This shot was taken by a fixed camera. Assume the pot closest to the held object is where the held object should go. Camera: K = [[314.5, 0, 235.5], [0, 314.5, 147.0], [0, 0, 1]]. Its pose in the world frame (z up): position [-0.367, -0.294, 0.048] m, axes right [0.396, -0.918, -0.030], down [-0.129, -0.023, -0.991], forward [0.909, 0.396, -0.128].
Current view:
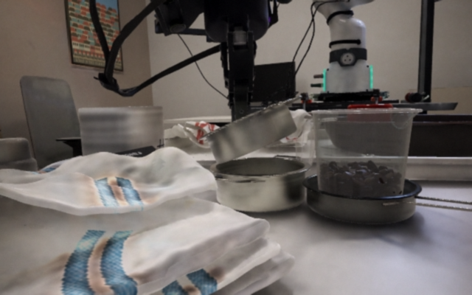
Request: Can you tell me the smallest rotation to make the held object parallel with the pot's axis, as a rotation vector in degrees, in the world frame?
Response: [22, 4, 0]
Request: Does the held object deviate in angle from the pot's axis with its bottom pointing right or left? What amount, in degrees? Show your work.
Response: Bottom at [257, 147]
30 mm back along its center line: [245, 119]
If it were straight, that would be at [256, 116]
The difference has a component of 11.5 px left
At about 1.03 px/mm, that's 11.5 / 1.03 = 11.2 mm
Its rear end leans asin(11.2 / 30) = 22° that way, so its bottom points right
Final answer: Right, 22°
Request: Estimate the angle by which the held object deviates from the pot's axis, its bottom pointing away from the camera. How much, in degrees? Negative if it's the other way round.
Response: -4
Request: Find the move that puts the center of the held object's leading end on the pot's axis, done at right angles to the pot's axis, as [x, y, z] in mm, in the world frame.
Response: [-0.1, -2.3, 0.0]
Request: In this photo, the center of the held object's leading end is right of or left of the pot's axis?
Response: Left
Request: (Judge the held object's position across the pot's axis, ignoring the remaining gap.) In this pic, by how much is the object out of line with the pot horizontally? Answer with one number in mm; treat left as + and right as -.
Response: +2.2 mm
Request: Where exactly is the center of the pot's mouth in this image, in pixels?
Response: [259, 164]
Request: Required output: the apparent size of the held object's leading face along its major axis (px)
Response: 87 px
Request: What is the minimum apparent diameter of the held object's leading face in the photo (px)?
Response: 5 px
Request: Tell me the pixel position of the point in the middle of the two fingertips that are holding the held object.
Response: [242, 138]
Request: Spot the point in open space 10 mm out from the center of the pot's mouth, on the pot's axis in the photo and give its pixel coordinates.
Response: [259, 154]
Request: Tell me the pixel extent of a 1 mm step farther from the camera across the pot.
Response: 0.2
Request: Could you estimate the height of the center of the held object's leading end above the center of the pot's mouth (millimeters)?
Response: 17.4 mm
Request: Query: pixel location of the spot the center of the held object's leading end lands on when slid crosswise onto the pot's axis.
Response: [259, 147]
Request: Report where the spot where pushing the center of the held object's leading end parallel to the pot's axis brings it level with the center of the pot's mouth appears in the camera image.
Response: [257, 164]
